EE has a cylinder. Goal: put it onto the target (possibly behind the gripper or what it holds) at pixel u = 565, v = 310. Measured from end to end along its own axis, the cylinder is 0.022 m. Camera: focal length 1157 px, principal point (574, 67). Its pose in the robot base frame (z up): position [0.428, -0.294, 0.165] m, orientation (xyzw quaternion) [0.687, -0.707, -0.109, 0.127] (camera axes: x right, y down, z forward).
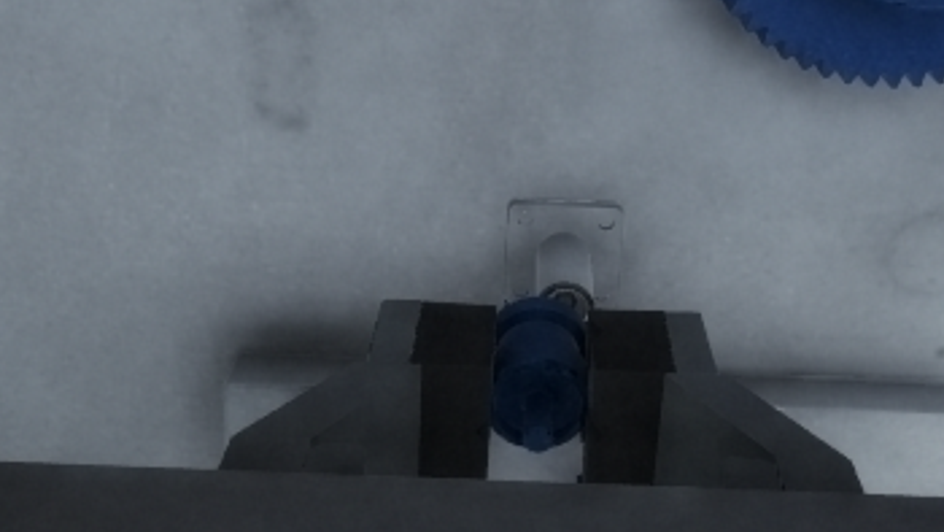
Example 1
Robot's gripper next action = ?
Move the cylinder 3.9 mm right and 1.8 mm towards the camera. Then slide it straight on.
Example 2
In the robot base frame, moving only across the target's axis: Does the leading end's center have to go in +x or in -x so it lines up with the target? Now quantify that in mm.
+x, 1.8 mm
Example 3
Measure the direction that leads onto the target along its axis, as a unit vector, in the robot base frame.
[0.00, 0.00, -1.00]
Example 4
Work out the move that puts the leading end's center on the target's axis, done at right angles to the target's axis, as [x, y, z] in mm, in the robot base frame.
[1.8, -4.0, 0.0]
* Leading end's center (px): (537, 341)
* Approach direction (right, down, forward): [-0.03, -0.33, 0.94]
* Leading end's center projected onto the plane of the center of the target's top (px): (537, 322)
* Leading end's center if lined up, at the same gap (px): (566, 328)
